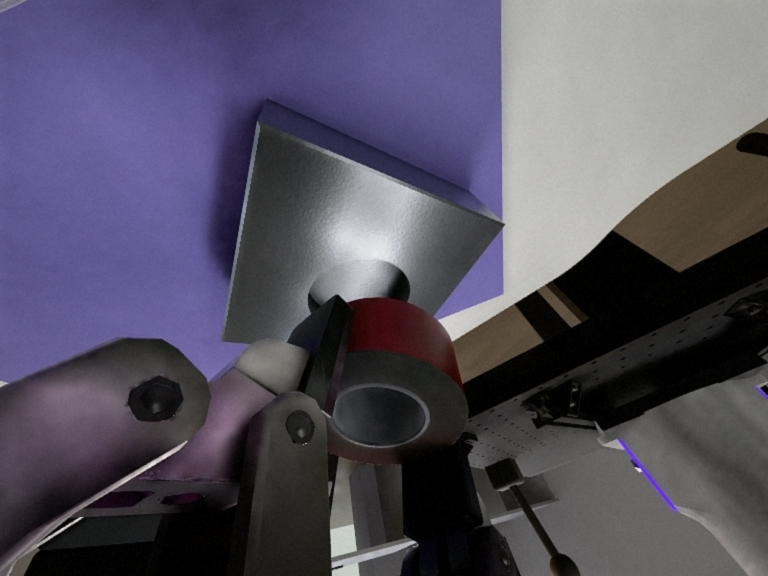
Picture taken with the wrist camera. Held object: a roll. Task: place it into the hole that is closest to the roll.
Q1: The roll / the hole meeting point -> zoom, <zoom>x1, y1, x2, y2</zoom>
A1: <zoom>270, 130, 630, 490</zoom>
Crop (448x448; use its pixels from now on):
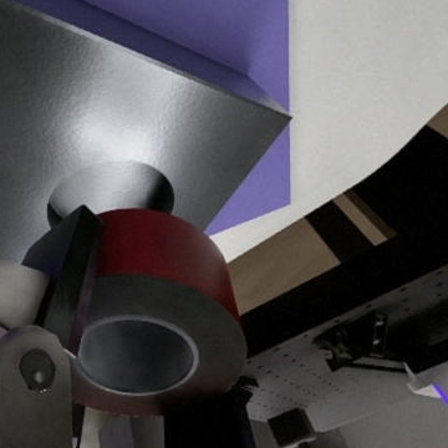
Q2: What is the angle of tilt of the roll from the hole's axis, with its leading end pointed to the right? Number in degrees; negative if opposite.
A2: +14
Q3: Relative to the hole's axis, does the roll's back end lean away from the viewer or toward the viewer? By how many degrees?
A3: 15° toward
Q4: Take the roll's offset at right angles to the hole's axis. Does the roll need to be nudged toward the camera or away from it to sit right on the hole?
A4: Away from it
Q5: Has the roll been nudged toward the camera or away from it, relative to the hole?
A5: Toward it
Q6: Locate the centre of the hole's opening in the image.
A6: (112, 211)
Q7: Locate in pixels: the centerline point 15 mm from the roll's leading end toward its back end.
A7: (135, 324)
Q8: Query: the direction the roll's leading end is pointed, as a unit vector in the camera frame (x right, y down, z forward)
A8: [0.05, -0.51, 0.86]
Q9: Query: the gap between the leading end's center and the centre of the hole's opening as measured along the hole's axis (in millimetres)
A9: 43.0
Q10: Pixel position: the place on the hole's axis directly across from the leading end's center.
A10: (134, 305)
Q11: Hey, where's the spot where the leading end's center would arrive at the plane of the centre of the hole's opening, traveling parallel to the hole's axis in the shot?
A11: (114, 187)
